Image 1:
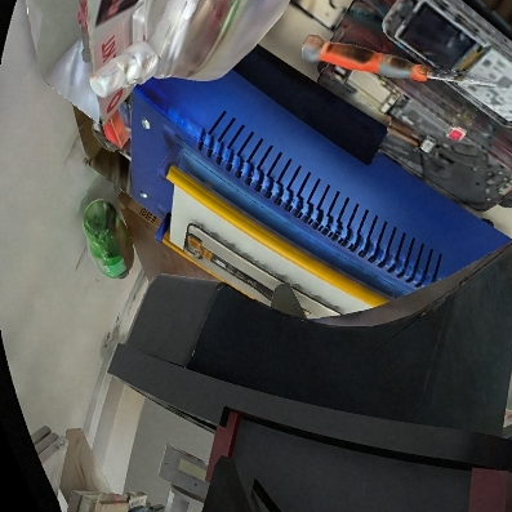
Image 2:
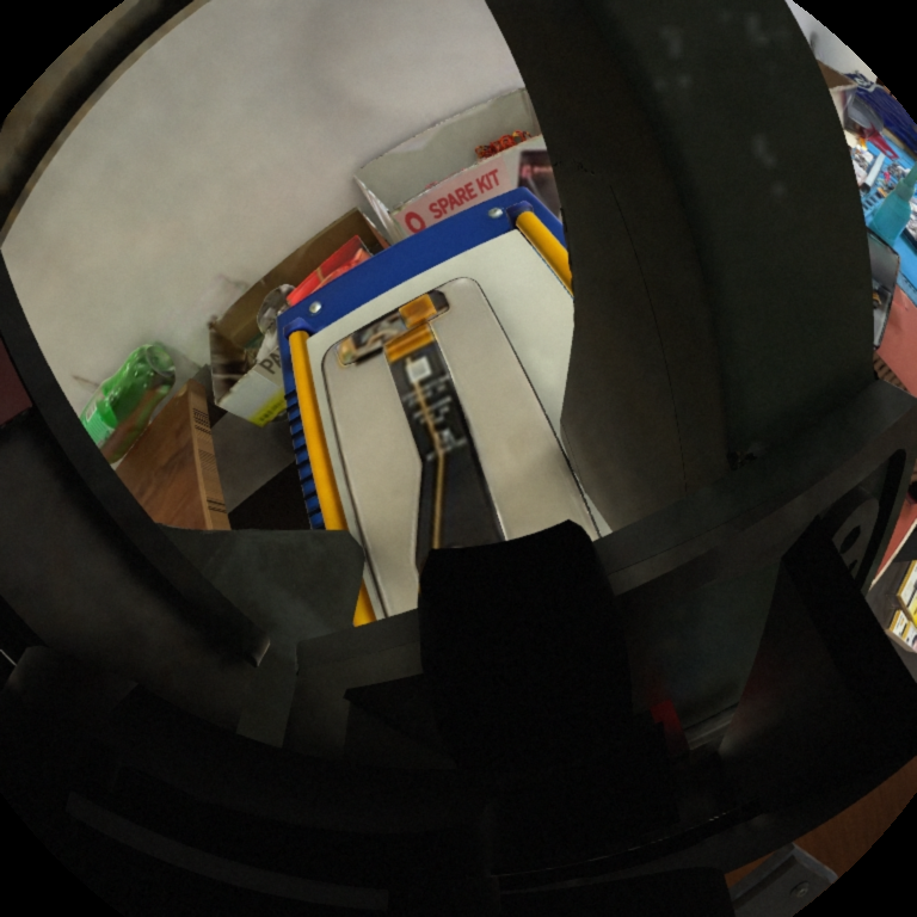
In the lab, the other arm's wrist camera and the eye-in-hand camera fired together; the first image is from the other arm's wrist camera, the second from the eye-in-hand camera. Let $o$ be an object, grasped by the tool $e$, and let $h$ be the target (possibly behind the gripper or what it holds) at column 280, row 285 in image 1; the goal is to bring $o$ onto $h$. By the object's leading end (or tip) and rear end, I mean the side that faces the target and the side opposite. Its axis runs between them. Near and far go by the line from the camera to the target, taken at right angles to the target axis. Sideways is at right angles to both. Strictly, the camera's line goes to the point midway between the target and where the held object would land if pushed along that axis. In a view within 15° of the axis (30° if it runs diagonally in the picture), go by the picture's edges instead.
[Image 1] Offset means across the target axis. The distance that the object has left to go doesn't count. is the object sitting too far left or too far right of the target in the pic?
too far left
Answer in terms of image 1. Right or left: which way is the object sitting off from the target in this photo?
left
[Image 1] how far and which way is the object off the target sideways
7.5 mm left
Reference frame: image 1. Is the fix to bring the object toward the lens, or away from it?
Toward the lens, 13.2 mm.
